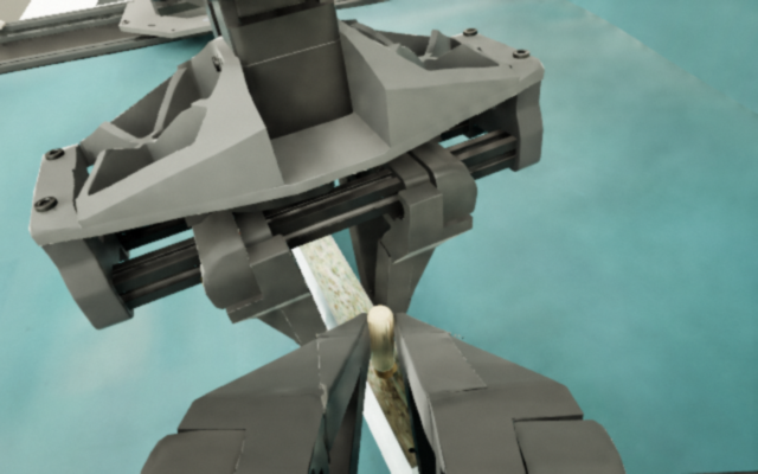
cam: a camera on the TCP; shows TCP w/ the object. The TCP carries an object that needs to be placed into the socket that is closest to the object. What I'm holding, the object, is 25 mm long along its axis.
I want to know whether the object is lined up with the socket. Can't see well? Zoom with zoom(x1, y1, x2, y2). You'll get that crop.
zoom(310, 280, 450, 420)
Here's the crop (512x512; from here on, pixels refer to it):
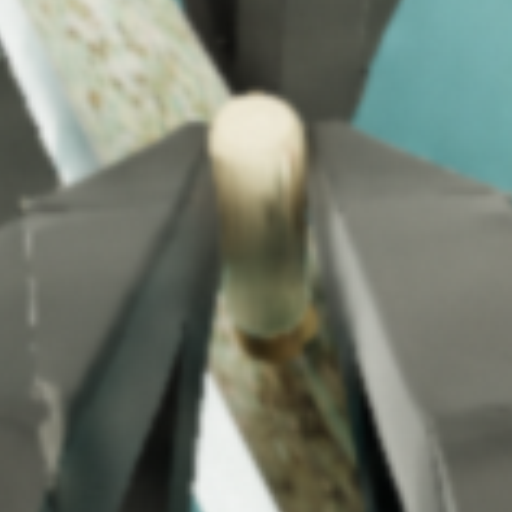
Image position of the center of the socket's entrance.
(276, 324)
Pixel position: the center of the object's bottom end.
(267, 311)
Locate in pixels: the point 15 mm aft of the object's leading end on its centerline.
(260, 197)
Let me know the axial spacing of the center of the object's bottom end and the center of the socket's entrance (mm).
5.7 mm
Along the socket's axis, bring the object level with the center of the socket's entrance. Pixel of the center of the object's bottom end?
(273, 346)
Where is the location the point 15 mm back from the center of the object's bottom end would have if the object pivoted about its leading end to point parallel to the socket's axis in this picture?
(250, 209)
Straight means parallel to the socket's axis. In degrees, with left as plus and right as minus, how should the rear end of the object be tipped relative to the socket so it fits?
+4.0°
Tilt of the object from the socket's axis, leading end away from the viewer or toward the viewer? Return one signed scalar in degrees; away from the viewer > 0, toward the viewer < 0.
-4.3
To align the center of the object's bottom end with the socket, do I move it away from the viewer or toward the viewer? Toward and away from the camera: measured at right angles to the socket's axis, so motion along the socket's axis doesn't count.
away
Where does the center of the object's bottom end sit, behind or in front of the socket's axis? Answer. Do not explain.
in front
